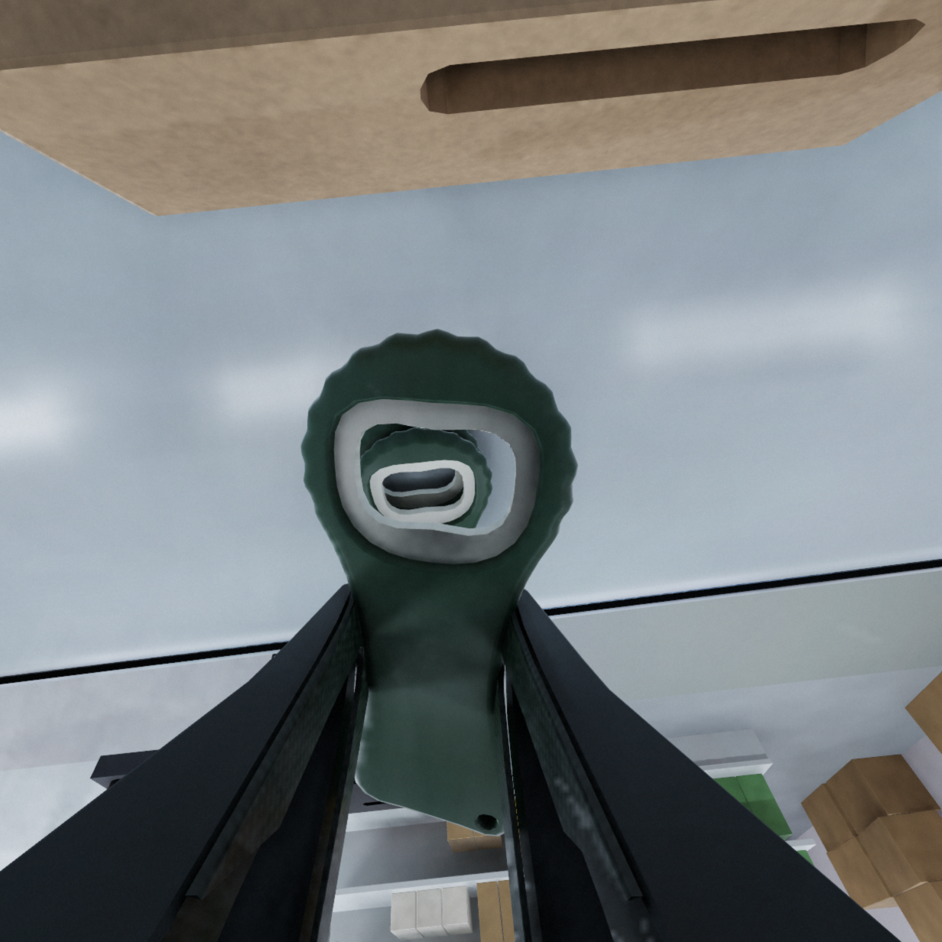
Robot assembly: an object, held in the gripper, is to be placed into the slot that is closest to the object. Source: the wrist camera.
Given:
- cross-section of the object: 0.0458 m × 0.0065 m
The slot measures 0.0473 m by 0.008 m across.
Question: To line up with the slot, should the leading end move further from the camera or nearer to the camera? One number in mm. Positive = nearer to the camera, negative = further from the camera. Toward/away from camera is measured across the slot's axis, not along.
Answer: 15.8

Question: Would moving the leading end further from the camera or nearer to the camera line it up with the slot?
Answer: Nearer

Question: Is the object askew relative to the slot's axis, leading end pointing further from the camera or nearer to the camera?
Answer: Nearer

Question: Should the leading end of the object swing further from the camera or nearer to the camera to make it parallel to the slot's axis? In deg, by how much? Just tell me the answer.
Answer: 9° further

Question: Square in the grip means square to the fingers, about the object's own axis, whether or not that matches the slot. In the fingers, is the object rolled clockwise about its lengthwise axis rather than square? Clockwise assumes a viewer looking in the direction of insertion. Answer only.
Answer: No

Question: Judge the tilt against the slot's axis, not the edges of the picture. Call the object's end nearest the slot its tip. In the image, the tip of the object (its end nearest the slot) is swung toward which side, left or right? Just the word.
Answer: right

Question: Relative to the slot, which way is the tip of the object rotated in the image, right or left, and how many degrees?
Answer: Right, 8 degrees

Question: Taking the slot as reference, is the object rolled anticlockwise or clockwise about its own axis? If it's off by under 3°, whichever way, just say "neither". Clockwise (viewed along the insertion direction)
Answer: Anticlockwise
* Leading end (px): (434, 328)
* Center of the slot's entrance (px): (662, 70)
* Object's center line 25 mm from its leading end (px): (436, 482)
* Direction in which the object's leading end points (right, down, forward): [0.00, -0.94, -0.35]
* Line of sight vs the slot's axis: 65°
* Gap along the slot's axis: 20.0 mm
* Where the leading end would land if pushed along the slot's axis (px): (418, 183)
